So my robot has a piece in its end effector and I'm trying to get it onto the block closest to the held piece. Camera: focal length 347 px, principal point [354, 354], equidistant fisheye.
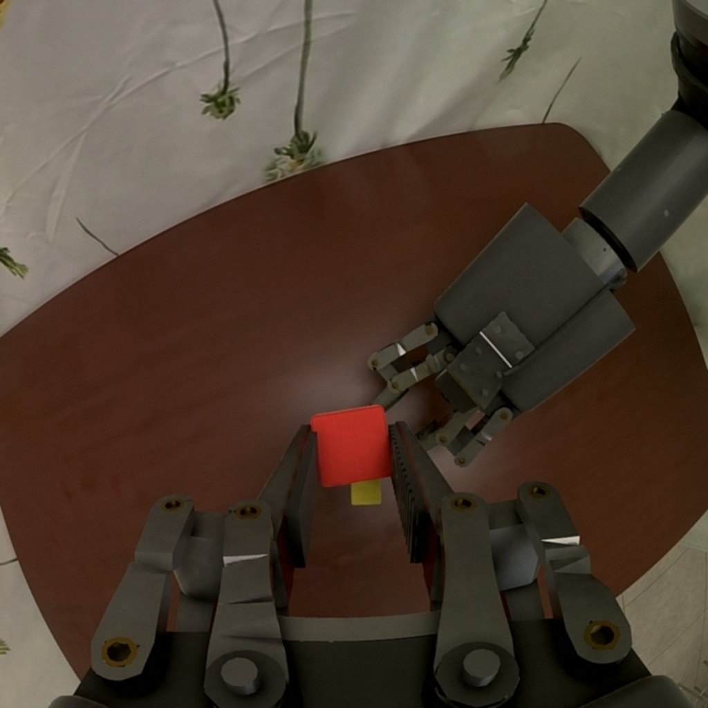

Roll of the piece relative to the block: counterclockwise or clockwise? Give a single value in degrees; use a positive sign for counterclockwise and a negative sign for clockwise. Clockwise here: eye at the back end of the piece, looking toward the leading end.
7.4
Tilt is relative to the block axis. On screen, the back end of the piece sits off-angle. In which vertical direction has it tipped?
Down
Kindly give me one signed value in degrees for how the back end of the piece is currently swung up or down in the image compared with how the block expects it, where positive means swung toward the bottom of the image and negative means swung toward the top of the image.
+3.4°
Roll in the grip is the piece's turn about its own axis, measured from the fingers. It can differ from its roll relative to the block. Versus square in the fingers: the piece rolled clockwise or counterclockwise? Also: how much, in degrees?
counterclockwise, 7.2 degrees
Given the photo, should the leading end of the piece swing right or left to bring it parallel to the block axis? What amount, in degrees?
right, 0.8 degrees
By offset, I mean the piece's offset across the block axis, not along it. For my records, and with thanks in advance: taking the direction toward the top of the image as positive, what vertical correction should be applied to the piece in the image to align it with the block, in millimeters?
-15 mm
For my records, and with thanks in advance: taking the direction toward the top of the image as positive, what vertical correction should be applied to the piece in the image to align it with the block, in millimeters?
-15 mm
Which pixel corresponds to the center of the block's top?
[365, 475]
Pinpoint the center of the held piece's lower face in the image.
[352, 442]
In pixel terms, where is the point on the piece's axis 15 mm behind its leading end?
[352, 447]
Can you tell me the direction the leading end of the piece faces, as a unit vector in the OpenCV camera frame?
[0.00, 0.13, 0.99]
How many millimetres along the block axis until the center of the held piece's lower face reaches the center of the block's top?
Can't tell exactly when looking along the axis: about 0 to 8 mm. A side view would help.
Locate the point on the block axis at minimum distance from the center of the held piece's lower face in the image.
[365, 475]
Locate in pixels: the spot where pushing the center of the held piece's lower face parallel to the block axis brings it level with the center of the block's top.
[352, 442]
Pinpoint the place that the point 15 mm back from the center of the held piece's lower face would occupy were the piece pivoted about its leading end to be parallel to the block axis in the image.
[351, 445]
